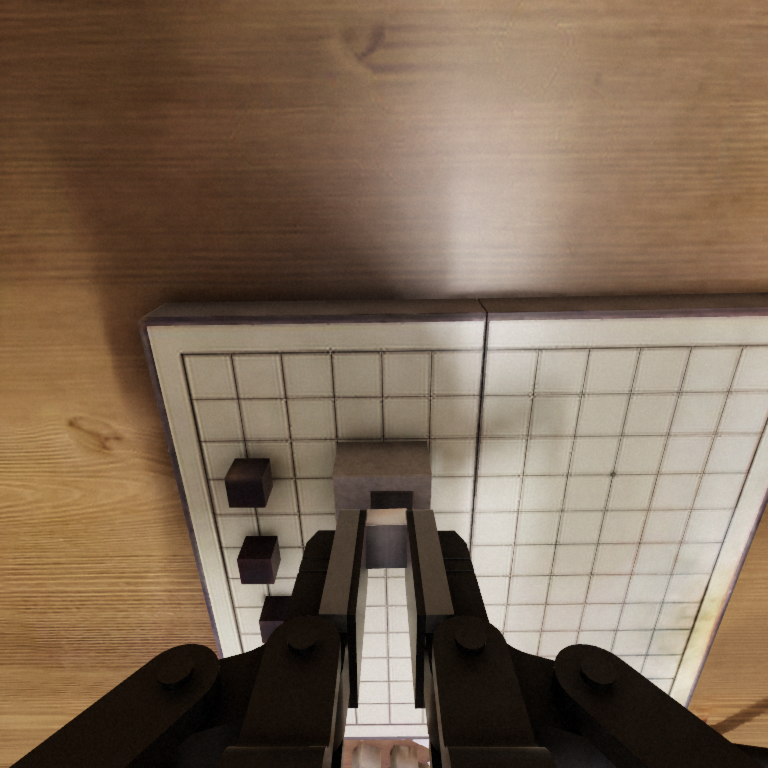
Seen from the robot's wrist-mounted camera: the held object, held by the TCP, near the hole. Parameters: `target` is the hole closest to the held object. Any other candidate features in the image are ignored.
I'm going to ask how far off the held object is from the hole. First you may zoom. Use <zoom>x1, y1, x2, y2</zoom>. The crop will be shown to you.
<zoom>320, 460, 440, 580</zoom>
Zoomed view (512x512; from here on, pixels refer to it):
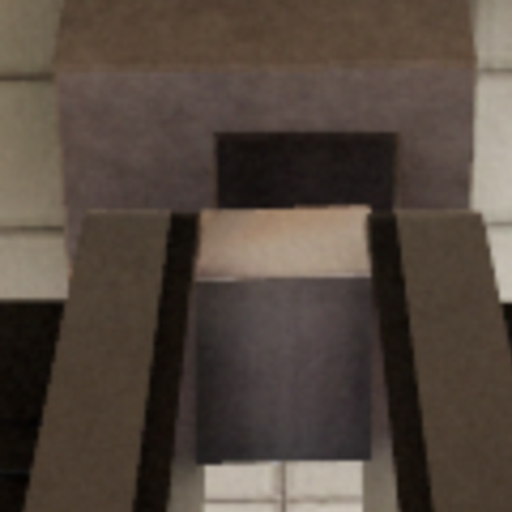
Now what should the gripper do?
Swing the held object's back end 18° to the far side, pivoting on its leading end. Move the held object 2 mm right. Then slide it straight in.
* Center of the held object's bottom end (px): (282, 293)
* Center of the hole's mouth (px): (306, 208)
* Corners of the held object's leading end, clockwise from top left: (189, 210), (370, 205), (375, 376), (196, 381)
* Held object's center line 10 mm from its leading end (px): (282, 366)
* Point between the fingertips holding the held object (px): (283, 421)
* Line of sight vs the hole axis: 39°
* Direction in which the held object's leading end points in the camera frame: [0.01, -0.11, 0.99]
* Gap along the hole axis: 8 mm
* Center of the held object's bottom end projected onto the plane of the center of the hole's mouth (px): (282, 212)
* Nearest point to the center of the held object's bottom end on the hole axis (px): (307, 289)
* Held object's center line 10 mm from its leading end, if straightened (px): (283, 415)
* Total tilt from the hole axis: 18°
